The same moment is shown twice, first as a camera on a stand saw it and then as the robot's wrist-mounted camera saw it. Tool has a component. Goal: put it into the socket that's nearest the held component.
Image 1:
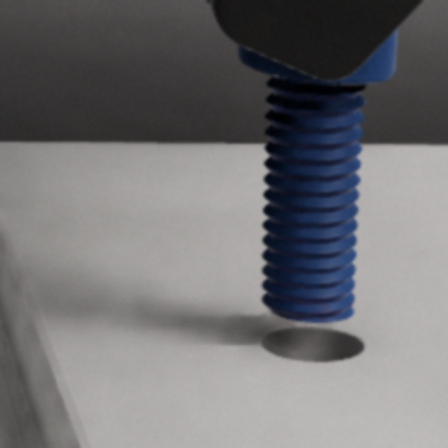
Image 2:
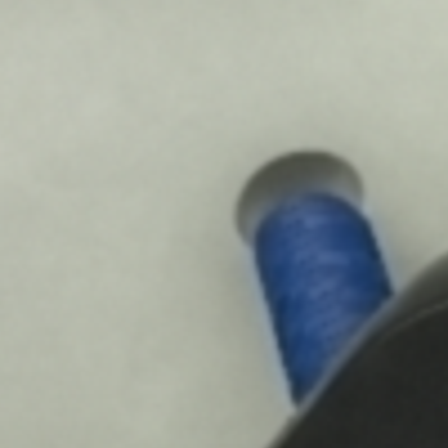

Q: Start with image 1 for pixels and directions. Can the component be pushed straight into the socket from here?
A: Yes. It's lined up and straight, so slide it straight in.
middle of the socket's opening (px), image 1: (312, 343)
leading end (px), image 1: (308, 308)
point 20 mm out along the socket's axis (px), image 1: (312, 111)
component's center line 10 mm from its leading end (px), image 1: (311, 195)
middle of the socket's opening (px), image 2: (300, 208)
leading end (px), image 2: (312, 241)
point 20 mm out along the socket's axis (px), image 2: (373, 409)
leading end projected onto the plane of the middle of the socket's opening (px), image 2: (302, 214)
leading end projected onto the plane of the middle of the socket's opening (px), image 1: (308, 341)
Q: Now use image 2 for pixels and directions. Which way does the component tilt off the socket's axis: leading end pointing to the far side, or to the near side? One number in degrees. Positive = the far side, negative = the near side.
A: 1
